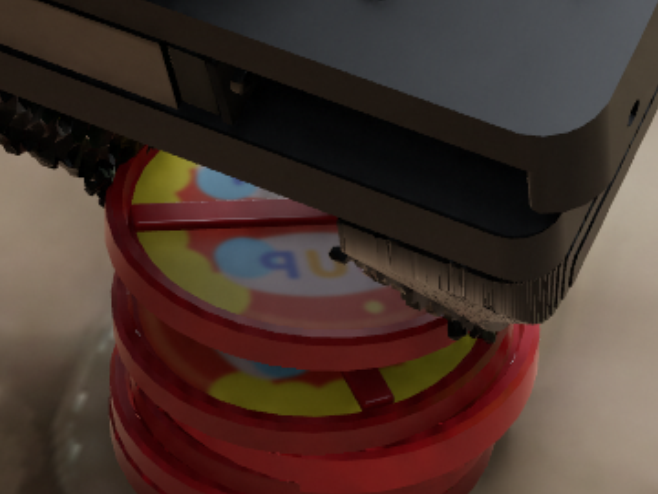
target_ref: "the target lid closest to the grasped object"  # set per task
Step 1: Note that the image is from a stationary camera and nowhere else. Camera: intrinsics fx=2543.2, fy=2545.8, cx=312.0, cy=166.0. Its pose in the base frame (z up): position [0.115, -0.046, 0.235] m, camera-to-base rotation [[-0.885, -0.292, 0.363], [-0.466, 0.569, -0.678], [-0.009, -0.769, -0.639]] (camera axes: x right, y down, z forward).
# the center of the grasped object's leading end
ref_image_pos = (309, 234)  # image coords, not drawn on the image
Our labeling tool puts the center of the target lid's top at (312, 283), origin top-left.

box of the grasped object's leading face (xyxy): [105, 114, 512, 370]
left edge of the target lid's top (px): (109, 285)
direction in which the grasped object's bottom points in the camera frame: [-0.09, 0.80, 0.59]
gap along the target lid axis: 7.8 mm
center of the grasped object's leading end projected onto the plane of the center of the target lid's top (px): (310, 281)
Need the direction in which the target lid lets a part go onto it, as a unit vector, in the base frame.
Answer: [0.00, 0.00, -1.00]
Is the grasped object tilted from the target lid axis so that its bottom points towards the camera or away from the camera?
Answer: towards
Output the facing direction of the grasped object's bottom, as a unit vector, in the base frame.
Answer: [0.06, 0.09, -0.99]
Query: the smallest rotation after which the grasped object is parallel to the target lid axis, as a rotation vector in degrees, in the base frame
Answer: [-5, 4, 0]
